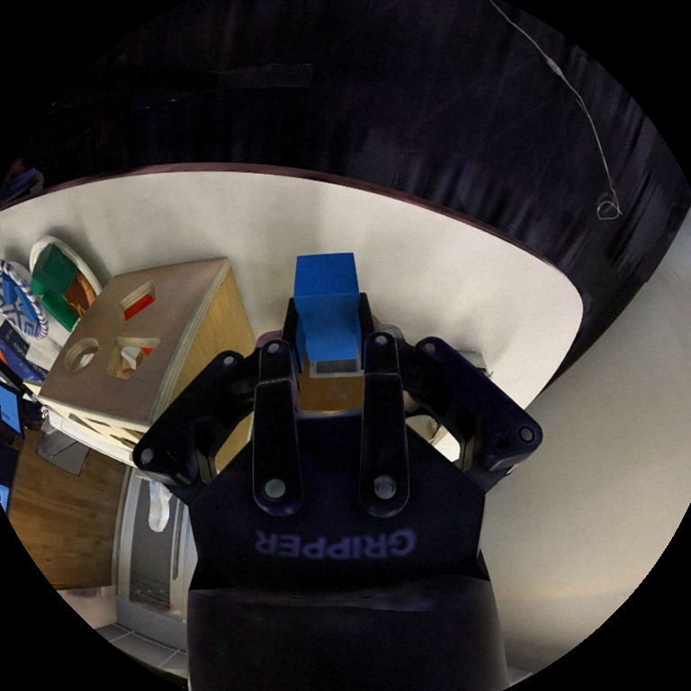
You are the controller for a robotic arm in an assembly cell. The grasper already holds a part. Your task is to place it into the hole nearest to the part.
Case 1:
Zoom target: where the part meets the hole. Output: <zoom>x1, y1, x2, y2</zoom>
<zoom>270, 220, 440, 390</zoom>
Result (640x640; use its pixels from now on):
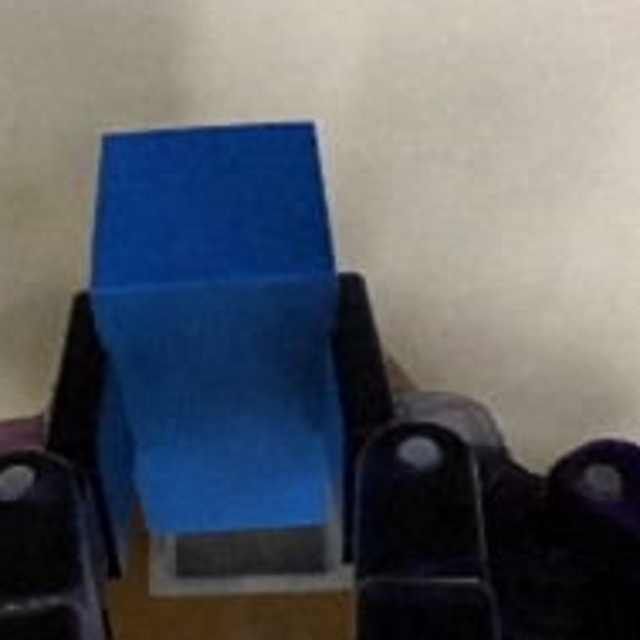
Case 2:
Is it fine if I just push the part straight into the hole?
Not yet. Tilt the part's rear end 4 degrees nearer to the camera, pivoting on its leading end. Shift the part 2.3 mm to the right. Then push it straight in.
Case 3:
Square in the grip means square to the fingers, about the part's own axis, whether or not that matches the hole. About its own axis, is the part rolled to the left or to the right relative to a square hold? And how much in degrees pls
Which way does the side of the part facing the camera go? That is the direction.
0 degrees
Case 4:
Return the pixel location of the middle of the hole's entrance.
(247, 499)
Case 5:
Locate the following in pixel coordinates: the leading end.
(232, 455)
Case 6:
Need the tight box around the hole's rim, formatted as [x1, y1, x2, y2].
[166, 425, 334, 579]
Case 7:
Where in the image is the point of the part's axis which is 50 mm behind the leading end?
(214, 251)
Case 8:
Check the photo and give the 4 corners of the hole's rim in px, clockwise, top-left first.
(167, 430), (323, 425), (334, 573), (166, 579)
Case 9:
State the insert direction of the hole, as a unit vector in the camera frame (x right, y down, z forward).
[-0.01, 0.47, 0.88]
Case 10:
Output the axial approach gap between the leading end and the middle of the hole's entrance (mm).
18.4 mm
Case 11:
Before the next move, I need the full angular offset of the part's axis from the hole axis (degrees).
4 degrees
